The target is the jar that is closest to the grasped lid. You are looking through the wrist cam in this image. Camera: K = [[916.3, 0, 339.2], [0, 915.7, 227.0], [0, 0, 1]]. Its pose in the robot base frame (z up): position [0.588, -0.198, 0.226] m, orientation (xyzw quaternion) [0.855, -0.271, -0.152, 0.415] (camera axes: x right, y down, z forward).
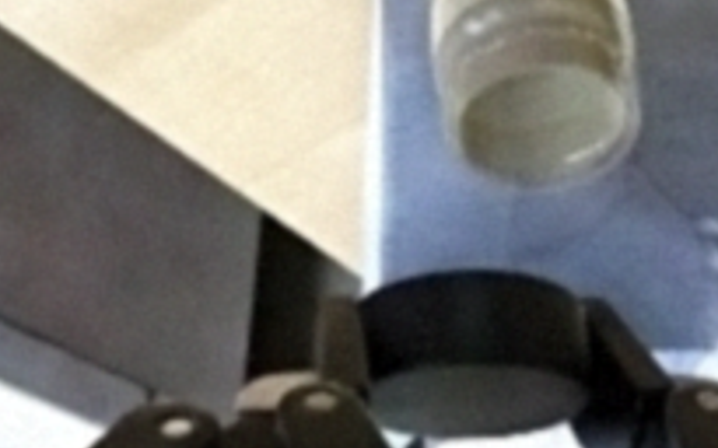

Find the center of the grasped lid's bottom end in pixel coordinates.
(464,320)
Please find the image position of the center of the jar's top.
(540,134)
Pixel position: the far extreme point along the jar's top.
(543,194)
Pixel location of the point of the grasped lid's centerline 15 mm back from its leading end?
(469,402)
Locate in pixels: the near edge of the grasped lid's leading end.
(453,268)
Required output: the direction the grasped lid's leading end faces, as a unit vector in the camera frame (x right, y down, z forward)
[0.01, -0.87, 0.49]
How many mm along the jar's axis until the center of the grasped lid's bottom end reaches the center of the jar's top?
35.3 mm
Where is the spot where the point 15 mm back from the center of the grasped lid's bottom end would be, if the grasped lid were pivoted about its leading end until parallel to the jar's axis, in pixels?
(468,396)
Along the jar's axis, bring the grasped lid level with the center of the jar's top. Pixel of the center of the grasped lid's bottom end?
(455,170)
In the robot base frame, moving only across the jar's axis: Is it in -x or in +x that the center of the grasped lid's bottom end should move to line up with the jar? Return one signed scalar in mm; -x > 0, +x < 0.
-18.8
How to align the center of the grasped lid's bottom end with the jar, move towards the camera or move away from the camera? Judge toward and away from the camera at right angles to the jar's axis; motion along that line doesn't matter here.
towards
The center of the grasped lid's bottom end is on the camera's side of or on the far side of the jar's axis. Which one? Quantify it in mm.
far side, 8.1 mm
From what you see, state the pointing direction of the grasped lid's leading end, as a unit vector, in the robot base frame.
[0.07, 0.13, -0.99]
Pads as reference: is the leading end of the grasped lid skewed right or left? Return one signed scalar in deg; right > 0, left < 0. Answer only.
2
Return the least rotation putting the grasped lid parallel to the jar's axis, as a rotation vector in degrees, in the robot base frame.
[-7, 4, 0]
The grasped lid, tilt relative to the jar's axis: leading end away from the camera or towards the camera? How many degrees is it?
towards, 8°
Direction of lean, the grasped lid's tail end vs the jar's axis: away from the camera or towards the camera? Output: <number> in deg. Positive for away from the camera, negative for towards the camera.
8
